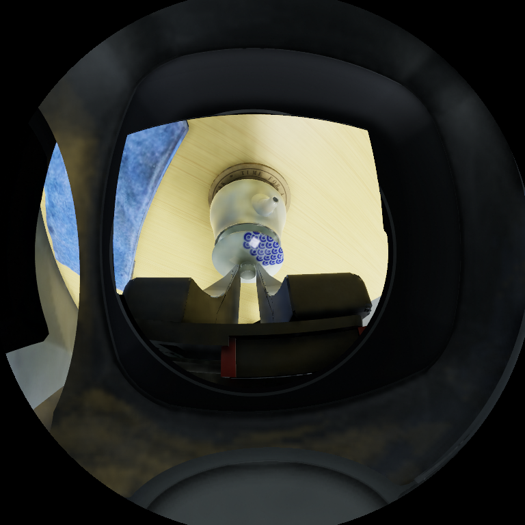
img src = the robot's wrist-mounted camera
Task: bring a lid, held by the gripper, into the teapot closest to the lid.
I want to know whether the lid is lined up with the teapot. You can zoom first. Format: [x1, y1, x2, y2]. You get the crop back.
[180, 170, 300, 290]
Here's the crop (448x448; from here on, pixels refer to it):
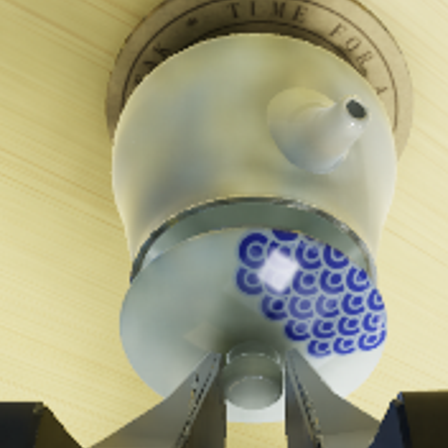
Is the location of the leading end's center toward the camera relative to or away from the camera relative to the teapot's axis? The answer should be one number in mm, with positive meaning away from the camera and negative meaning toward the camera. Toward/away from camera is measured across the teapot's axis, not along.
0
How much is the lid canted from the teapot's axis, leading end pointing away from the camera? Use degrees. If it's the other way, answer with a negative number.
6
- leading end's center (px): (253, 305)
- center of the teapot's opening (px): (254, 294)
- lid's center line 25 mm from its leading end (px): (252, 383)
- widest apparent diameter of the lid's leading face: 208 px
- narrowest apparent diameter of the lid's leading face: 155 px
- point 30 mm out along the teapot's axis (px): (255, 394)
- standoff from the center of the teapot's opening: 4 mm
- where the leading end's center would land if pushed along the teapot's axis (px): (253, 294)
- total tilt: 6°
